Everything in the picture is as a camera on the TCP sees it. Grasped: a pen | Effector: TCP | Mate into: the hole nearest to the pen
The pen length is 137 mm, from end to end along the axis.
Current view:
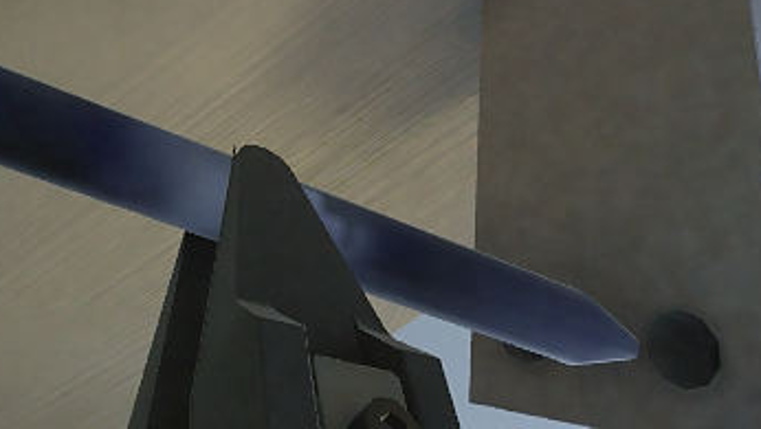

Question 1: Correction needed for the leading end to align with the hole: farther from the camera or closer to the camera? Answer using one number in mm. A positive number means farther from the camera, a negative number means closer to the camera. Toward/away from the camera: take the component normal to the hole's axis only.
-2

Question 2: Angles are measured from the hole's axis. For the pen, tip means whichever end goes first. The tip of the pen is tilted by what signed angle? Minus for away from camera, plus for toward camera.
+19°

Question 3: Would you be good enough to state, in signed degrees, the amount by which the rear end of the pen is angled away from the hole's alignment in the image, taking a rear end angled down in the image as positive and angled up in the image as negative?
-5°

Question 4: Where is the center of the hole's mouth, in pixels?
(682, 348)

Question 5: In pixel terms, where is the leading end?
(631, 347)

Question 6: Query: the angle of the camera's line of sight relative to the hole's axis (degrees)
20°

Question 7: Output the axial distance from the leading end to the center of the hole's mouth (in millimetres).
17 mm

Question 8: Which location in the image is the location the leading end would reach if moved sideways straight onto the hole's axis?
(642, 339)

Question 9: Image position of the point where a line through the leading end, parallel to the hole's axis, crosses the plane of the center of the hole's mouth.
(672, 356)

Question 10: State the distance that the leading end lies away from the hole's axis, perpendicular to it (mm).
2 mm
